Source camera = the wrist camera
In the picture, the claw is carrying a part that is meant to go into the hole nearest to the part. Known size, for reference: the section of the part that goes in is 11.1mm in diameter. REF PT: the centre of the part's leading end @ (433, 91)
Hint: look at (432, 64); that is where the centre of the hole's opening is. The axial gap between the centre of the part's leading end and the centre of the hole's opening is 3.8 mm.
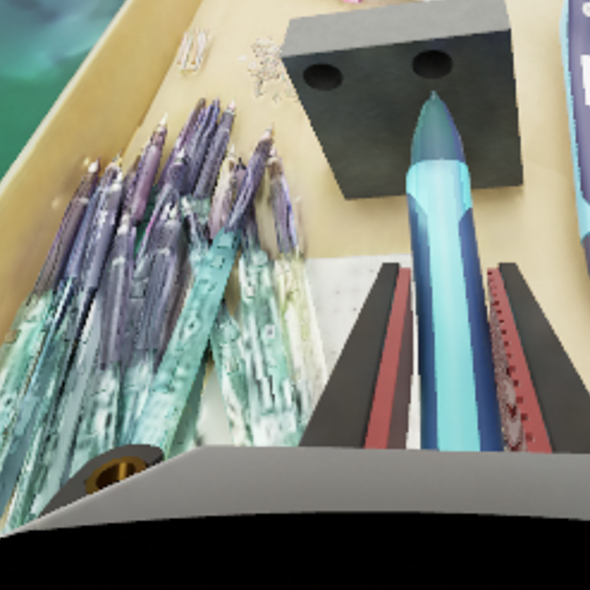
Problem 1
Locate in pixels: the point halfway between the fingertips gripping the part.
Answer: (451, 318)
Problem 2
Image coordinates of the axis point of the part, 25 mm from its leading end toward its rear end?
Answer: (436, 156)
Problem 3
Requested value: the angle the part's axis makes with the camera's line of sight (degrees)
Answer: 54
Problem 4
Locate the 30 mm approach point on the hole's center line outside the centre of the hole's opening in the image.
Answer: (435, 137)
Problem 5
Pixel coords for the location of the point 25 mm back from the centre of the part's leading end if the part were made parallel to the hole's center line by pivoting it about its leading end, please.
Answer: (436, 153)
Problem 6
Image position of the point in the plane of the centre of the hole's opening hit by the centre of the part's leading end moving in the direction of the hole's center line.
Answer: (433, 83)
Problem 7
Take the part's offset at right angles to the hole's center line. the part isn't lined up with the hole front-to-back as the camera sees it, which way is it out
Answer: back, away from the camera
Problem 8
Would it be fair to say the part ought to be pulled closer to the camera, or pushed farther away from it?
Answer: pulled
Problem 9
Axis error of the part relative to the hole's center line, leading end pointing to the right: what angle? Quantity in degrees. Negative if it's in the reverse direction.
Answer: 0
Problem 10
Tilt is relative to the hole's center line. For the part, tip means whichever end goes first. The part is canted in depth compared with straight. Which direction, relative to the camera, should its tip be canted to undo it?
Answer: Away from the camera
